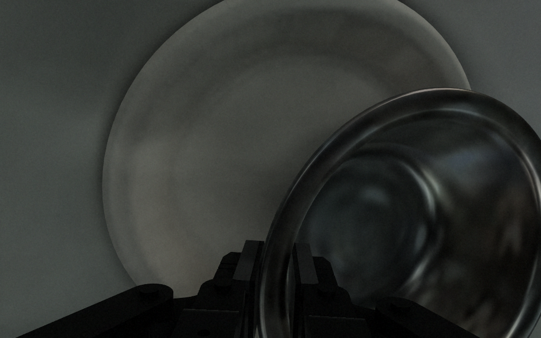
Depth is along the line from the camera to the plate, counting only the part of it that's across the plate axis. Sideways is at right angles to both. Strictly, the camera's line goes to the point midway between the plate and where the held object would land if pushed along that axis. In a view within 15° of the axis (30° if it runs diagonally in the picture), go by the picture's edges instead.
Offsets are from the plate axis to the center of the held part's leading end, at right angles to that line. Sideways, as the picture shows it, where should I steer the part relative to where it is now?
Further left

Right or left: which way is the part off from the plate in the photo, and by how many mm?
Right, 5 mm

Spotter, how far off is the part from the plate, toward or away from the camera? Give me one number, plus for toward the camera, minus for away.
-31 mm

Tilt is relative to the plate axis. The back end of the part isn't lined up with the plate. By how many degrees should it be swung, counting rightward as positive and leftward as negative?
-10.0°

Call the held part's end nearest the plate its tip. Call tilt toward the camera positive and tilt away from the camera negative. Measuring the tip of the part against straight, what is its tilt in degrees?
-2.8°

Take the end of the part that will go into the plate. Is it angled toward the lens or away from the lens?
Away from the lens
